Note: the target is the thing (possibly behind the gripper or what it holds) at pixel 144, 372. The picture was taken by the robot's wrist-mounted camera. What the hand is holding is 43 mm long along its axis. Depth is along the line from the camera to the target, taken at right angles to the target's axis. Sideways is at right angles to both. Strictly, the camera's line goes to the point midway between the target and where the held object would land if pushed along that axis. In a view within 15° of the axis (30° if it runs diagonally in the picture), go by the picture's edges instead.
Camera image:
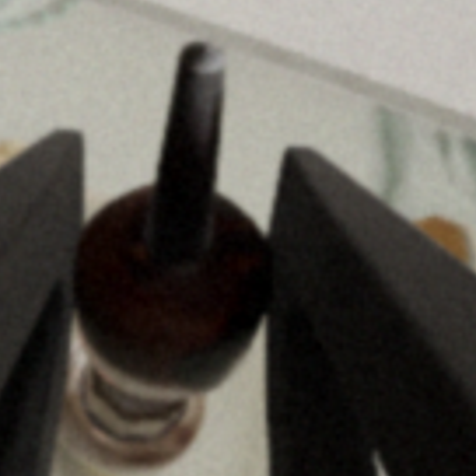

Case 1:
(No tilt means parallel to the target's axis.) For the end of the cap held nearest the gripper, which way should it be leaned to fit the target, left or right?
right
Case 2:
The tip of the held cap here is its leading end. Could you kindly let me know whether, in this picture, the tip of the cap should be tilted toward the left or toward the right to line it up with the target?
The tip should be tilted toward the left.
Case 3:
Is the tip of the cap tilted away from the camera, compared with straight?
No
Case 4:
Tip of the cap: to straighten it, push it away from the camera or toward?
Away
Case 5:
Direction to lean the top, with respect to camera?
Toward the camera.
